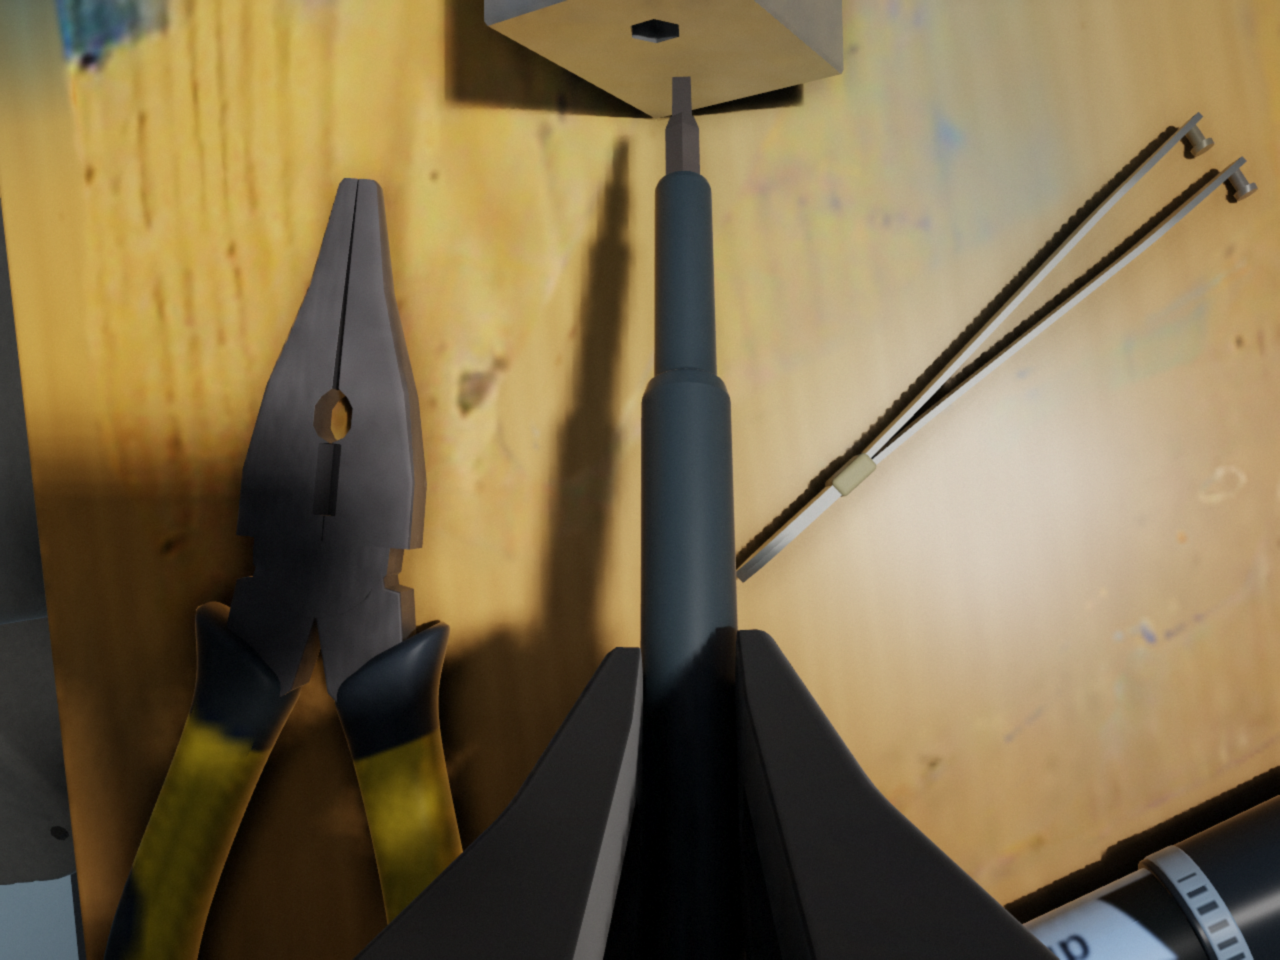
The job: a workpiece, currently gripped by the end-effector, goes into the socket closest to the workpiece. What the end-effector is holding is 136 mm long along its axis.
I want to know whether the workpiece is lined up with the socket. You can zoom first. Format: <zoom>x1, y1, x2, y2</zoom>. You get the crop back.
<zoom>490, 0, 870, 380</zoom>
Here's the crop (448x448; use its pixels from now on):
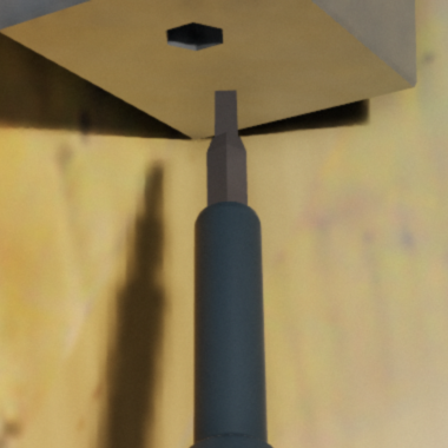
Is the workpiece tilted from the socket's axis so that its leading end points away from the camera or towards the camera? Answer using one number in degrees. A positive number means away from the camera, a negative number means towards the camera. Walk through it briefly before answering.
If it were straight, the workpiece would be seen about 68° from end-on
It's seen about 48° from end-on
Its back end leans 68 - 48 = 20° towards the camera, so its leading end points away from the camera
So: 20
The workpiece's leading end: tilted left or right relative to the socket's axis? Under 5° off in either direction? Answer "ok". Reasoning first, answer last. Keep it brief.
Leading end at [225, 91]
30 mm back along its center line: [228, 319]
If it were straight, that would be at [230, 357]
The difference has a component of 2.3 px left
At about 9.3 px/mm, that's 2.3 / 9.3 = 0.2 mm
Its back end leans asin(0.2 / 30) = 0° that way
So: ok
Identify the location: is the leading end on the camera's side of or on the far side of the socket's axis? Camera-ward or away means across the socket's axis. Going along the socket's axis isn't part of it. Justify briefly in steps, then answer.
Leading end at [225, 91], socket at [194, 36]
Gap along the axis ≈ 5.2 mm
Pushed straight in, it lands at [224, 46]
Its miss has a component of 10.3 px away from the camera
Scale that way ≈ 3.84 px/mm
Offset = 10.3 / 3.84 = 2.7 mm
So: far side
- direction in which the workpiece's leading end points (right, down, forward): [0.00, -0.92, 0.38]
